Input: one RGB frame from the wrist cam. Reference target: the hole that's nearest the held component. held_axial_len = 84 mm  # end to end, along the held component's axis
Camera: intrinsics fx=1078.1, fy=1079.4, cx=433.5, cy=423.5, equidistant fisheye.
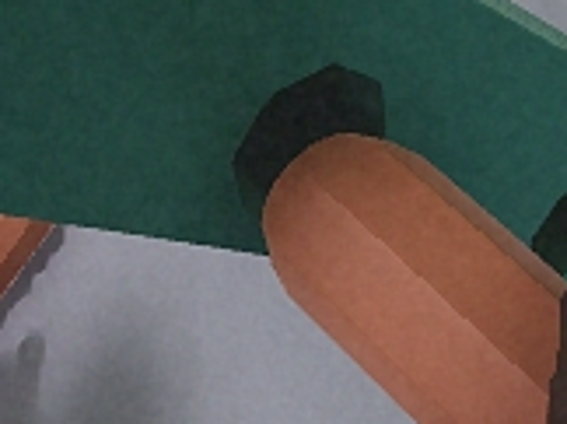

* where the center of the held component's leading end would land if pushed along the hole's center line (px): (276, 152)
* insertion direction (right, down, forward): [-0.61, -0.65, 0.45]
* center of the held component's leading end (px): (311, 185)
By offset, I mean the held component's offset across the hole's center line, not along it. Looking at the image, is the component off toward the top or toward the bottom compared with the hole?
It's off toward the bottom of the image.
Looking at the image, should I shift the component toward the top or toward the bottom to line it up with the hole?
Shift it toward the top of the image.
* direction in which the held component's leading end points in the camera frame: [-0.69, -0.67, 0.26]
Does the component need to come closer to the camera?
No.
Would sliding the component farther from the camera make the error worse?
No
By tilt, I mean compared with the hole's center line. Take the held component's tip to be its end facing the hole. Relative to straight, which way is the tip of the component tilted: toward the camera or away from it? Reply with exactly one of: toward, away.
toward
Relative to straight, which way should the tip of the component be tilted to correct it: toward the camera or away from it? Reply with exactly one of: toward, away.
away
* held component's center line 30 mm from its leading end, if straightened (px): (492, 363)
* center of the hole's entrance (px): (312, 146)
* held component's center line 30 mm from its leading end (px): (514, 372)
